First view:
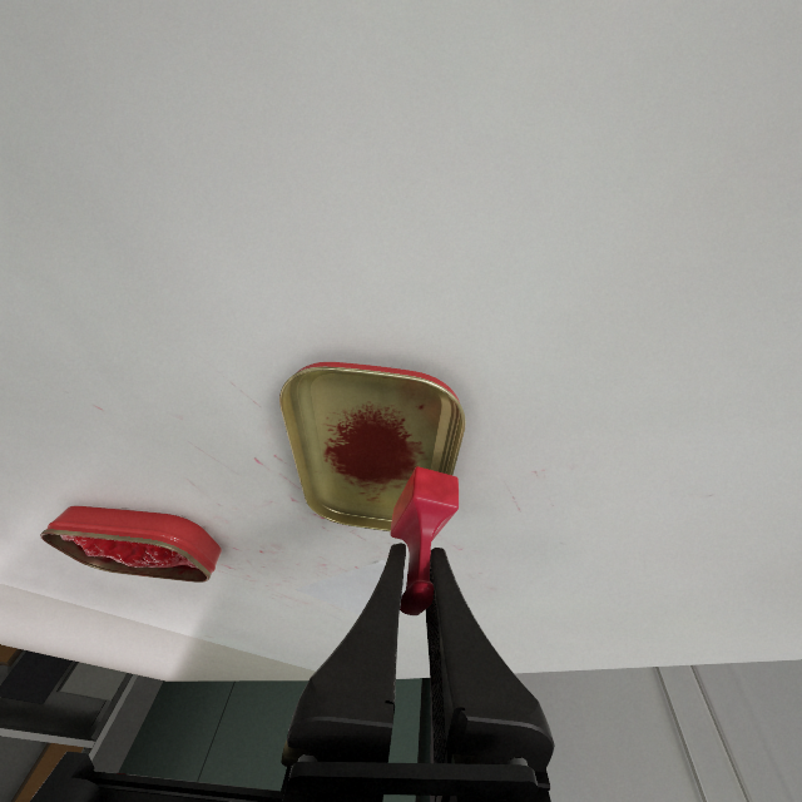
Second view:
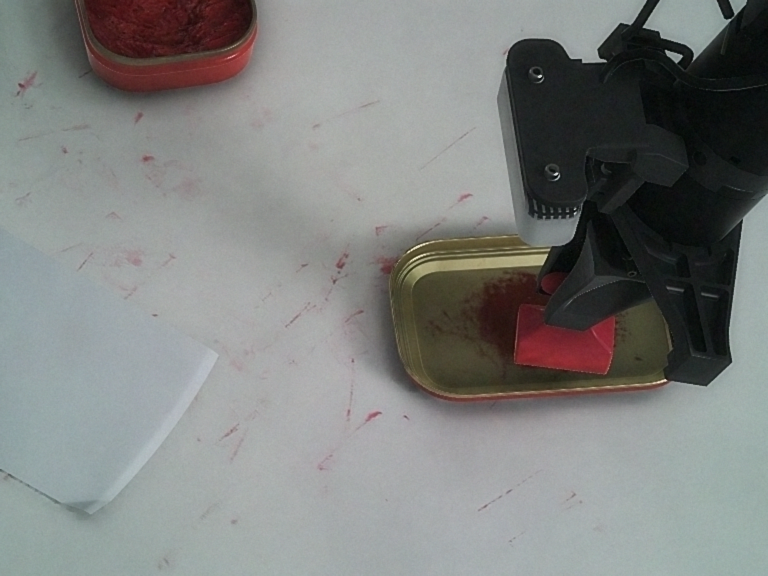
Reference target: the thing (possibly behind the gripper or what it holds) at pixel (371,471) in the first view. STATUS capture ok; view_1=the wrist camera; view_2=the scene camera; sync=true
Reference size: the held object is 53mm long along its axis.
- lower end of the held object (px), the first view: [423, 492]
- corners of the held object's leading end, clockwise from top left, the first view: [416, 465], [459, 476], [430, 516], [393, 506]
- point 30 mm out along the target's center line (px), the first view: [360, 523]
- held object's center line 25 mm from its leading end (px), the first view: [420, 541]
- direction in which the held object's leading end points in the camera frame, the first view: [0.11, -0.68, 0.73]
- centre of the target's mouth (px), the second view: [542, 310]
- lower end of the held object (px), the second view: [561, 349]
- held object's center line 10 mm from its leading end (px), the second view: [564, 336]
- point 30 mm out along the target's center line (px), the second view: [550, 271]
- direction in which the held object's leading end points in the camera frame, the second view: [-0.07, 0.57, 0.82]
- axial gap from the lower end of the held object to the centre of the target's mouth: 10.7 mm
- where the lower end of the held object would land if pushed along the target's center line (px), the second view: [558, 363]
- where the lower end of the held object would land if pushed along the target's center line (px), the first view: [425, 475]
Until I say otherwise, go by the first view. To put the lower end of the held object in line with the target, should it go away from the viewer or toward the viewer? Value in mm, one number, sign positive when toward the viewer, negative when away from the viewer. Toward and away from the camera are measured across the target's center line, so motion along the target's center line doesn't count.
-3.7
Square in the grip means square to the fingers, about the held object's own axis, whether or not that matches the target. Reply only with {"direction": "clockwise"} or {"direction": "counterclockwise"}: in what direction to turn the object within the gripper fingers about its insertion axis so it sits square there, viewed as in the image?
{"direction": "counterclockwise"}
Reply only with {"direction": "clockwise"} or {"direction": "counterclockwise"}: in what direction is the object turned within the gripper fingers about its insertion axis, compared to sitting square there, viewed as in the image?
{"direction": "clockwise"}
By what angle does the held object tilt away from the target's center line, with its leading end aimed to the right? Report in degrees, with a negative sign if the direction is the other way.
0
